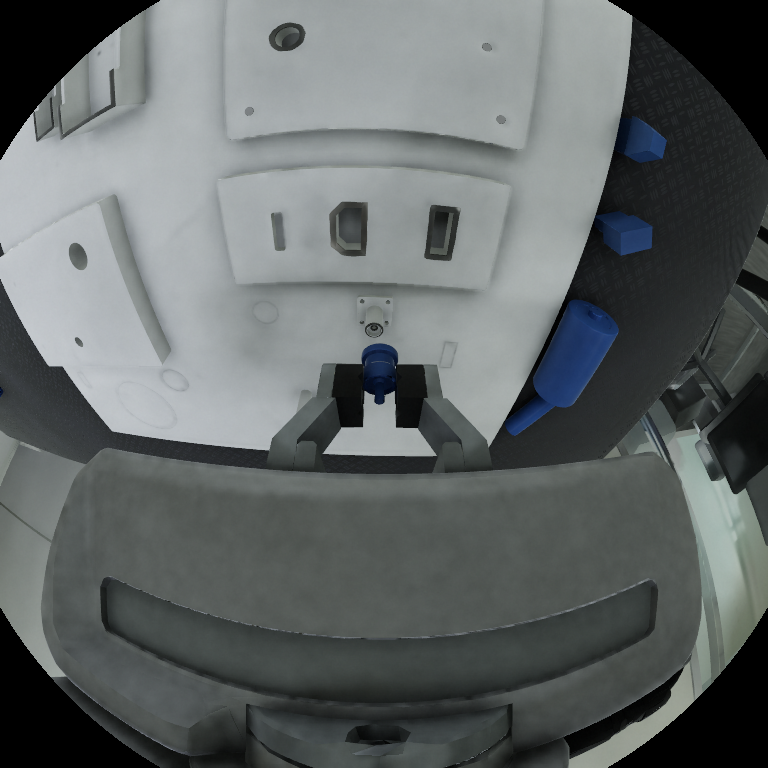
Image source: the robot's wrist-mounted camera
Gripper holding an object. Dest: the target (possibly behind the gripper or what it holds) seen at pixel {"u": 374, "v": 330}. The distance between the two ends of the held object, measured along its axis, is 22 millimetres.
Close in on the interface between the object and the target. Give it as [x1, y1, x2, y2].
[310, 300, 470, 460]
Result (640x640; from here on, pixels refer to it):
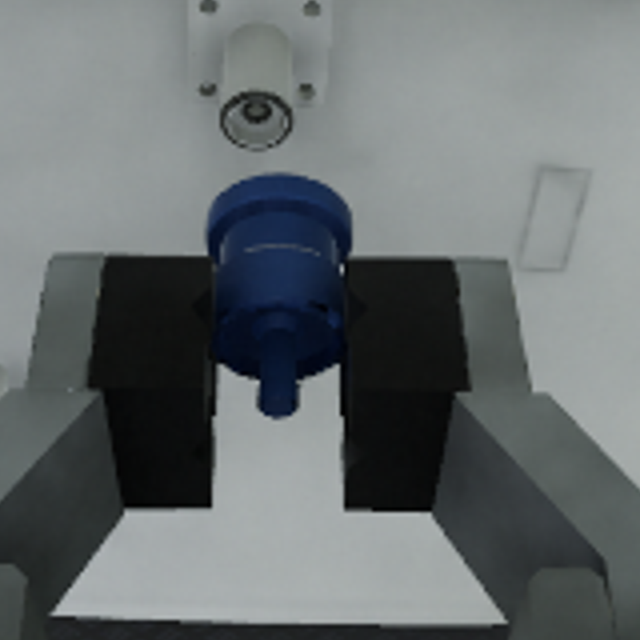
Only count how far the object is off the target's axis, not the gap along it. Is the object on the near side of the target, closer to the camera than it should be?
Yes
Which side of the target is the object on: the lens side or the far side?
the lens side
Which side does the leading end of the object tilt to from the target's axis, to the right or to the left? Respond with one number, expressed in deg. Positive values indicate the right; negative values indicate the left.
0.2
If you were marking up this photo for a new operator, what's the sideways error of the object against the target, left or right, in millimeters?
Right, 2.5 mm
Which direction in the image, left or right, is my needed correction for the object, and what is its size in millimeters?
Left, 2.5 mm
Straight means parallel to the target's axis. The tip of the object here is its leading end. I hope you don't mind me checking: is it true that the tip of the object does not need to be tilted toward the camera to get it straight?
Yes
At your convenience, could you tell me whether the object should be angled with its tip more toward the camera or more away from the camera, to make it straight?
Away
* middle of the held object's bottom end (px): (279, 220)
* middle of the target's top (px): (256, 123)
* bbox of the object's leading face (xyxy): [206, 170, 352, 267]
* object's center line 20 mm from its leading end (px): (278, 388)
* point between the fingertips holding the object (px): (279, 292)
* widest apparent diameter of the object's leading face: 146 px
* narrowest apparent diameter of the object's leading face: 97 px
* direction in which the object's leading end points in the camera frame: [0.00, -0.81, 0.59]
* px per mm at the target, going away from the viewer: 7.0
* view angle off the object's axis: 48.3°
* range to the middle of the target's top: 13.9 cm
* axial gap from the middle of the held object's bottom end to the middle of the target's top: 20.2 mm
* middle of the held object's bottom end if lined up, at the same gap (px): (253, 243)
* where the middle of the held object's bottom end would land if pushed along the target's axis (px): (279, 101)
